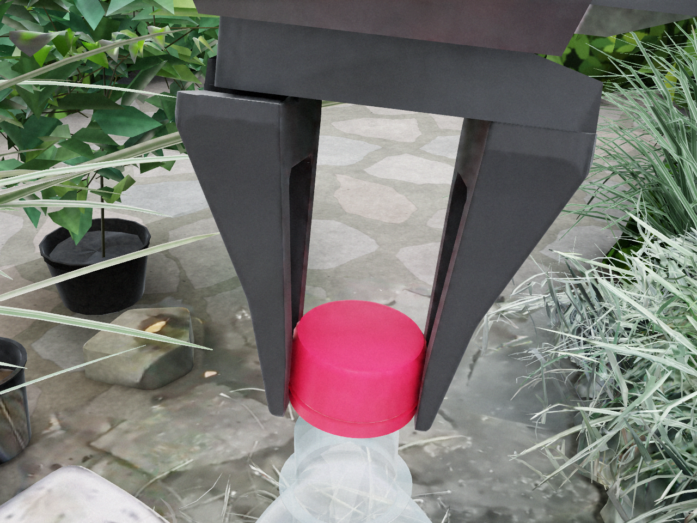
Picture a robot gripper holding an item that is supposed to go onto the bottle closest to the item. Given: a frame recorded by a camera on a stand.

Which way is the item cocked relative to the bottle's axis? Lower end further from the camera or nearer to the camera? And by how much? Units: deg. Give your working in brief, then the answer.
If it were straight, the item would be seen about 52° from end-on
It's seen about 52° from end-on
Its top leans 52 - 52 = 0°
So: 0 degrees
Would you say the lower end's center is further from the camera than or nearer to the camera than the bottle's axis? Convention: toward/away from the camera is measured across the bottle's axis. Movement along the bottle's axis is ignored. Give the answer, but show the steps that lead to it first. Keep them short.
Lower end at x=353, y=393, bottle at x=346, y=430
Gap along the axis ≈ 5.1 mm
Pushed straight on, it lands at x=353, y=410
Its miss has a component of 19.9 px further from the camera
Scale that way ≈ 2.68 px/mm
Offset = 19.9 / 2.68 = 7.4 mm
So: Further
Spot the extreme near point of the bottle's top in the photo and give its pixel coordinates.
x=345, y=467
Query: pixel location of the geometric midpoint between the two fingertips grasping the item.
x=351, y=414
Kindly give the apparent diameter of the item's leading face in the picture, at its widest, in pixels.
131
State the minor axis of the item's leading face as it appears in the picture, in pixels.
83
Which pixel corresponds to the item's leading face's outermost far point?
x=354, y=355
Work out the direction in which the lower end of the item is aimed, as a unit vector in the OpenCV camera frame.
[-0.09, 0.87, 0.48]
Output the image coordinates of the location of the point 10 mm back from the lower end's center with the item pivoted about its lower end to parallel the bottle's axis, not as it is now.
x=354, y=359
